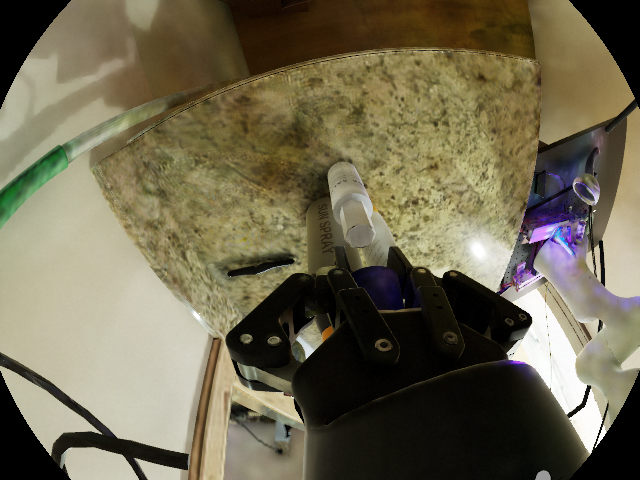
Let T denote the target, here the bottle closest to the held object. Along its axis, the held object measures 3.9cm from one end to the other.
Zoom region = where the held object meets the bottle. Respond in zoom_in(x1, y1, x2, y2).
zoom_in(290, 200, 440, 350)
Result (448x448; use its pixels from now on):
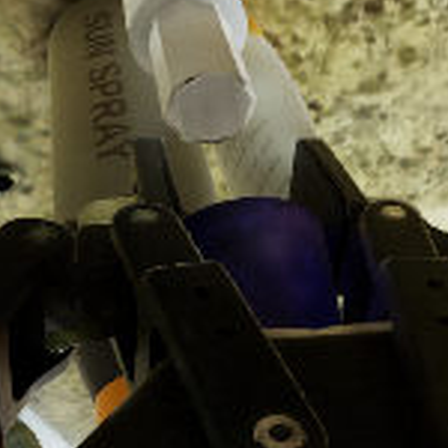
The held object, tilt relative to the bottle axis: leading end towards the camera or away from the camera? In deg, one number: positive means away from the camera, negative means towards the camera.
-4
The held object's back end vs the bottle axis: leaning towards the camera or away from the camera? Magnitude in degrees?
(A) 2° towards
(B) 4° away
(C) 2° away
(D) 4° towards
B
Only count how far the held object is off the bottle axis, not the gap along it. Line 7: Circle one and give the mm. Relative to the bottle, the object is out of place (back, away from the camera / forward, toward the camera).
Back, away from the camera, 9.7 mm
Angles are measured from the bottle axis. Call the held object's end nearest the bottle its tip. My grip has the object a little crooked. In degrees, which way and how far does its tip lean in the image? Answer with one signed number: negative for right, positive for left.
-4°
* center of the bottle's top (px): (210, 108)
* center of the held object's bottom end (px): (243, 247)
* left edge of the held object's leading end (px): (164, 262)
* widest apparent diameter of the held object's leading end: 162 px
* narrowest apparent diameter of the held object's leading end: 94 px
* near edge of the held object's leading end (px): (229, 197)
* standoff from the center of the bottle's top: 37.7 mm
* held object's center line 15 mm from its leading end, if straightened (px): (256, 301)
